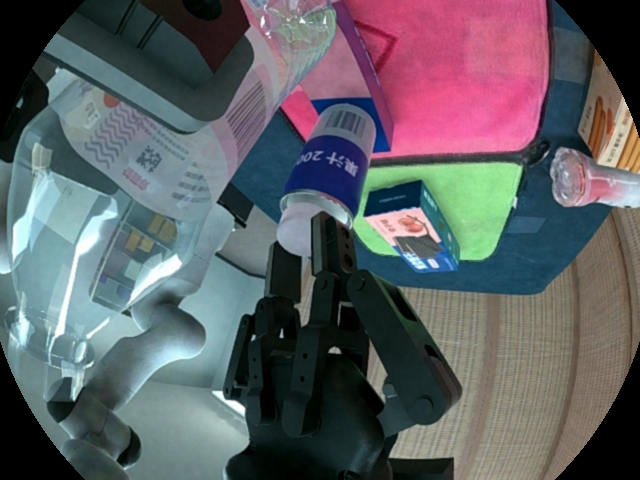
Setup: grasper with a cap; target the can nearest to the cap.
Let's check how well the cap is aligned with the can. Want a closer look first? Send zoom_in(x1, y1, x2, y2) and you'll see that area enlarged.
zoom_in(230, 150, 370, 290)
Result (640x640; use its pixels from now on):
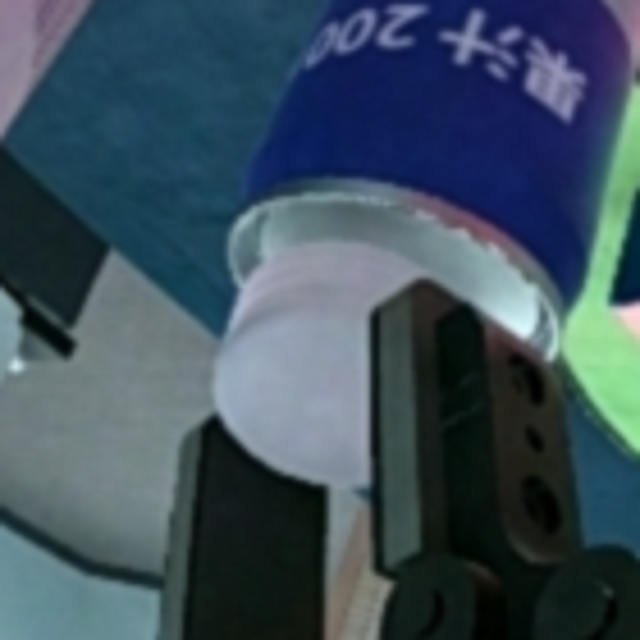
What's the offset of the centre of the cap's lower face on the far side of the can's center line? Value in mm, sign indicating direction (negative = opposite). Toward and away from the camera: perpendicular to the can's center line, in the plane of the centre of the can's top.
-3.5
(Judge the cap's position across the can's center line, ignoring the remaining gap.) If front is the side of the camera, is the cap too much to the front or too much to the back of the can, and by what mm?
Too much to the front, 3.5 mm.
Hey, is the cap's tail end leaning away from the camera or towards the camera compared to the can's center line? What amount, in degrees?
Towards, 22.2°
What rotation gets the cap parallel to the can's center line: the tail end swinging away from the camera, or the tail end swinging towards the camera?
Away
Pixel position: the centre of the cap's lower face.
(348, 334)
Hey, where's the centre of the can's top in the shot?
(394, 289)
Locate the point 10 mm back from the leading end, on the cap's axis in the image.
(337, 383)
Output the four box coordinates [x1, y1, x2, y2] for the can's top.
[256, 197, 537, 364]
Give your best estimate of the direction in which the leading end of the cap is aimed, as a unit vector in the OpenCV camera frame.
[0.11, -0.70, 0.70]
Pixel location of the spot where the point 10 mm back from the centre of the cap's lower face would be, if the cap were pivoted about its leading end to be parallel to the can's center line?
(326, 396)
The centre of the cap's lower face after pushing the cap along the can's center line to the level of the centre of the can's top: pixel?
(372, 269)
